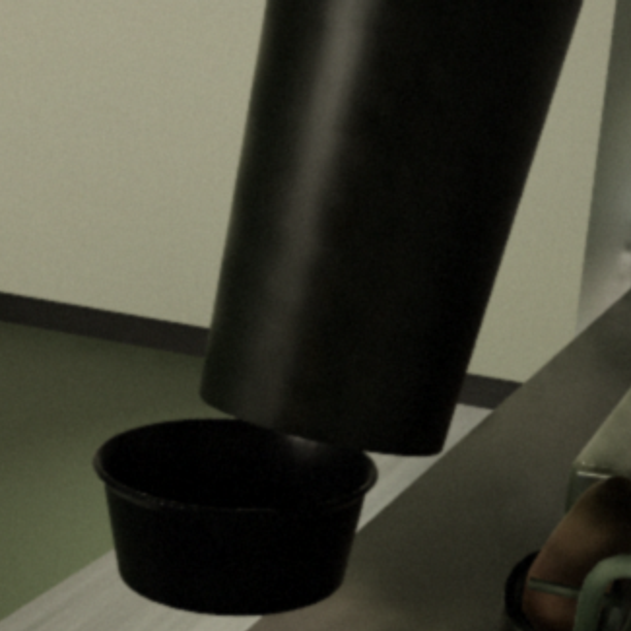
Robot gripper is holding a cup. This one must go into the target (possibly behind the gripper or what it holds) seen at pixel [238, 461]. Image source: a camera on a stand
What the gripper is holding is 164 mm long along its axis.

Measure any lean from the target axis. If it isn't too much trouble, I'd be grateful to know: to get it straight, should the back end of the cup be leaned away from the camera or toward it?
Toward
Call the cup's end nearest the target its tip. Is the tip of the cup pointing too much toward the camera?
Yes
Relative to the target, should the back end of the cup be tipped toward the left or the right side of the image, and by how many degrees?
Toward the left side, 9.8 degrees
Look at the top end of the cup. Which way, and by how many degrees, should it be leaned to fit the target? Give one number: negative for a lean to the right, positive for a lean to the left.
+9.8°
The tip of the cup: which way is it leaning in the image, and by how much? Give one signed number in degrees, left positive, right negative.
9.8°
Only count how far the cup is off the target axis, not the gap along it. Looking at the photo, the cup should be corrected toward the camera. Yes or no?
No
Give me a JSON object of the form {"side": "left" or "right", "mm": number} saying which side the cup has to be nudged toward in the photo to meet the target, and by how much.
{"side": "left", "mm": 23.9}
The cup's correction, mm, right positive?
-23.9 mm
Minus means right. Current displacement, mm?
-23.9 mm
